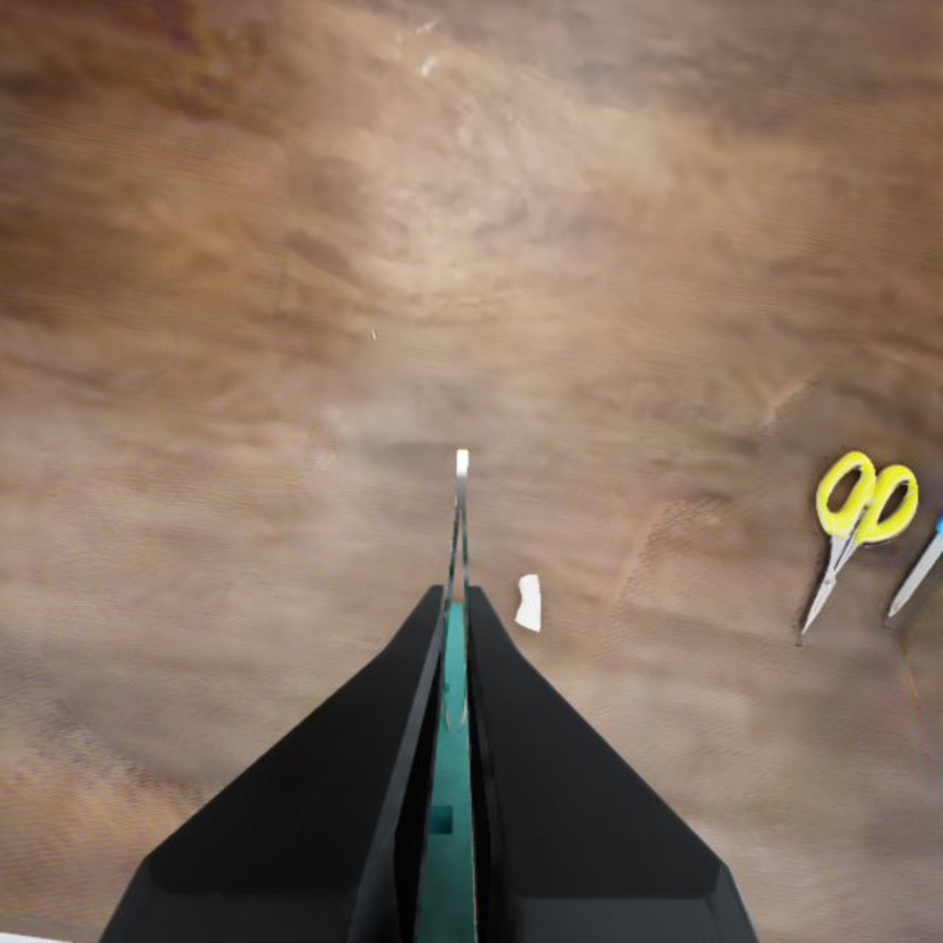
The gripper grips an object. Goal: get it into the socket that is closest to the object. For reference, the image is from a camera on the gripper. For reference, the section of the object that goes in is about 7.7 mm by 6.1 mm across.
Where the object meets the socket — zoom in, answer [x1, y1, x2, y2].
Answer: [300, 560, 580, 840]
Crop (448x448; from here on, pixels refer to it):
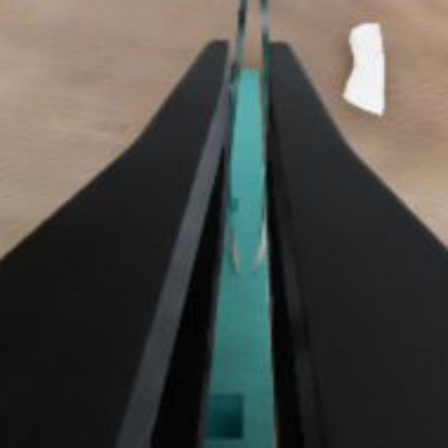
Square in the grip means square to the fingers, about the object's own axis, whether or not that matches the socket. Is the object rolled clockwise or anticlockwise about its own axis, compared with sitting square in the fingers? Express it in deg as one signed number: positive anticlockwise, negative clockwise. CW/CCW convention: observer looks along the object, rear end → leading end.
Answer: 1
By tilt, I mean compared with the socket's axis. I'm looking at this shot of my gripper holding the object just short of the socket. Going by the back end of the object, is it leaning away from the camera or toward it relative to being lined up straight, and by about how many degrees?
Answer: Toward the camera, 11°
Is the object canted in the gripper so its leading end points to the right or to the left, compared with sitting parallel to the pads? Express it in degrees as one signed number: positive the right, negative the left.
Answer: -1
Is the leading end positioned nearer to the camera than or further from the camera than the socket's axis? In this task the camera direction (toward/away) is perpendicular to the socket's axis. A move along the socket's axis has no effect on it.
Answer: further
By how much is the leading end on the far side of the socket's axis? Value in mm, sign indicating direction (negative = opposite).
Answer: 1.8
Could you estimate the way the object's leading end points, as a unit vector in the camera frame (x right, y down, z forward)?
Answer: [-0.04, 0.91, 0.41]
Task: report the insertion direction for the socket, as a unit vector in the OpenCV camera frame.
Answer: [-0.05, 0.97, 0.22]
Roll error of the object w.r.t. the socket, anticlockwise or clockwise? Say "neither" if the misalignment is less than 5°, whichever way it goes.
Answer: neither
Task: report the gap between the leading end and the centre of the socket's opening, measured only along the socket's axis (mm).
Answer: 29.2
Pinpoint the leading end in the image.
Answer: (244,268)
